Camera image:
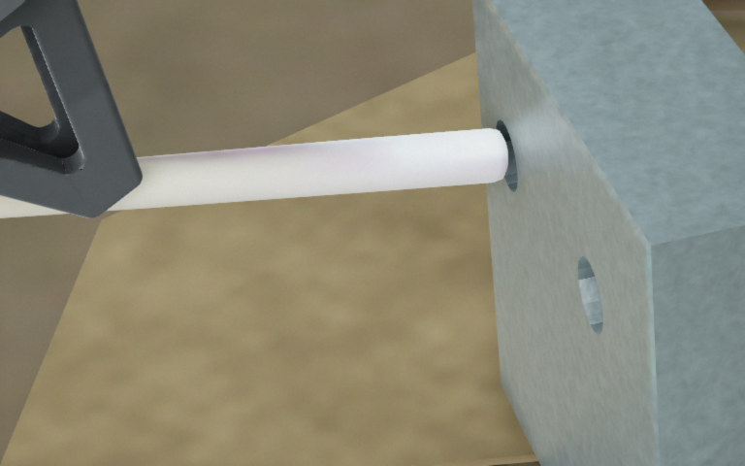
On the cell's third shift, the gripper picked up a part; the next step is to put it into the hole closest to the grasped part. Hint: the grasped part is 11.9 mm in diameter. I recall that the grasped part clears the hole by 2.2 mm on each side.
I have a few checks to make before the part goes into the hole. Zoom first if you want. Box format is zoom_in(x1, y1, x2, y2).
zoom_in(330, 10, 600, 280)
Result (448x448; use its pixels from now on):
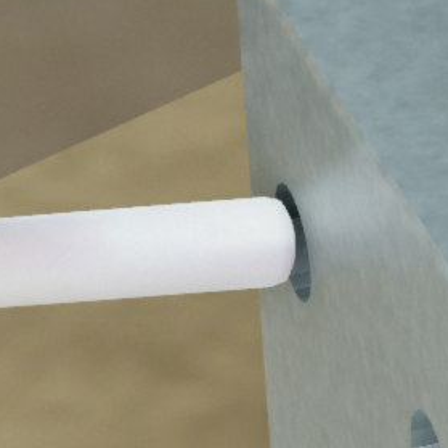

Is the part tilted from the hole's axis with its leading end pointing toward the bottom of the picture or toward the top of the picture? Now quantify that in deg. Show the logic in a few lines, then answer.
Leading end at [285, 240]
30 mm back along its center line: [68, 257]
If it were straight, that would be at [67, 285]
The difference has a component of 26.9 px toward the top of the picture
At about 7.63 px/mm, that's 26.9 / 7.63 = 3.5 mm
Its rear end leans asin(3.5 / 30) = 7° that way, so its leading end points toward the bottom of the picture
Answer: down, 7°

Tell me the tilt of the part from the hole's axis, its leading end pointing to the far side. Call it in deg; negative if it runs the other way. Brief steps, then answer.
If it were straight, the part would be seen about 78° from end-on
It's seen about 71° from end-on
Its rear end leans 78 - 71 = 7° to the near side, so its leading end points to the far side
Answer: 7

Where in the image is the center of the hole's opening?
[292, 242]

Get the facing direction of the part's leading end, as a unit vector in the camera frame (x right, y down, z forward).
[0.96, -0.08, 0.27]

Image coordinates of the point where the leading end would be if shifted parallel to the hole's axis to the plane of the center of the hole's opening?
[295, 238]

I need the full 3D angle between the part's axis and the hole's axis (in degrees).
9°
